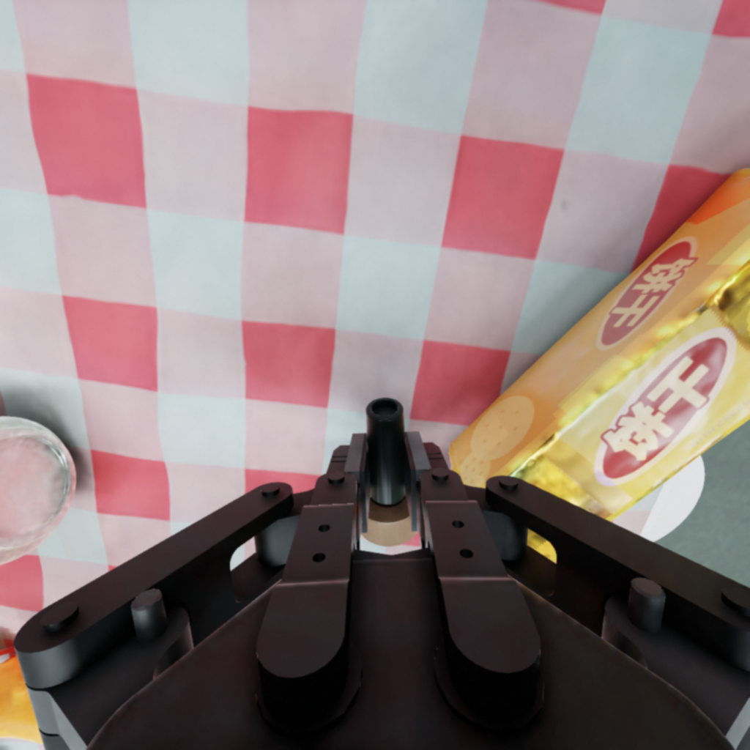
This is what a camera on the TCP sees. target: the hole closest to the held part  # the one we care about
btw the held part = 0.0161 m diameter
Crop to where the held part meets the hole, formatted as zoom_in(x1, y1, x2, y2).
zoom_in(250, 350, 460, 560)
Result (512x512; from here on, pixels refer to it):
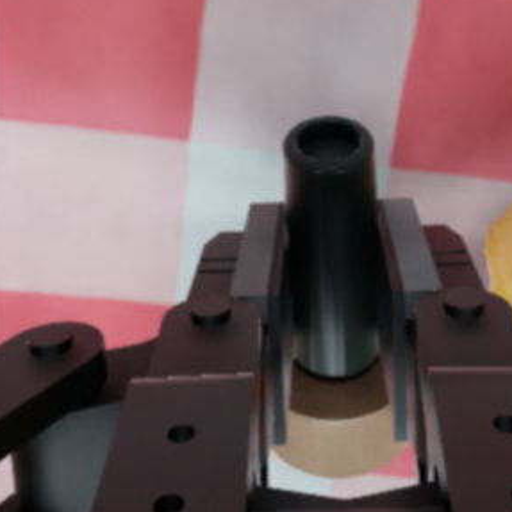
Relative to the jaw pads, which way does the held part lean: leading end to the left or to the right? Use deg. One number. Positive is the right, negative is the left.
0
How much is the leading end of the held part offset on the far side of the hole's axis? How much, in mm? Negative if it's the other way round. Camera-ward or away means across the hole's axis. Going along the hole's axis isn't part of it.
-4.6
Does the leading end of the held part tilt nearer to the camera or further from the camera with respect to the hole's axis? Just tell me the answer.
nearer
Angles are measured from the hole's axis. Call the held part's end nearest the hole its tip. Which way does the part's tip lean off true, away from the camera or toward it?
Toward
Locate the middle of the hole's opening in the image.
(334, 339)
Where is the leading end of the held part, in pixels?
(335, 339)
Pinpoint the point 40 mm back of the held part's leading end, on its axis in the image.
(329, 159)
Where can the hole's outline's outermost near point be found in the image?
(336, 382)
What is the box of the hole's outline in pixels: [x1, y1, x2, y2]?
[286, 300, 383, 382]
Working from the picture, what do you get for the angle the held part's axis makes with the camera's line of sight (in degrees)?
41°
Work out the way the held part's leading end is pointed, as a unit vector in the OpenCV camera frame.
[0.04, 0.85, 0.52]
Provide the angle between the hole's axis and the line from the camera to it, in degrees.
36°
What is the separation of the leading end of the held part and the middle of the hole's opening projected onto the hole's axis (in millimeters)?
6.4 mm
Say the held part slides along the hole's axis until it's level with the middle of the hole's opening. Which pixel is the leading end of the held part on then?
(336, 361)
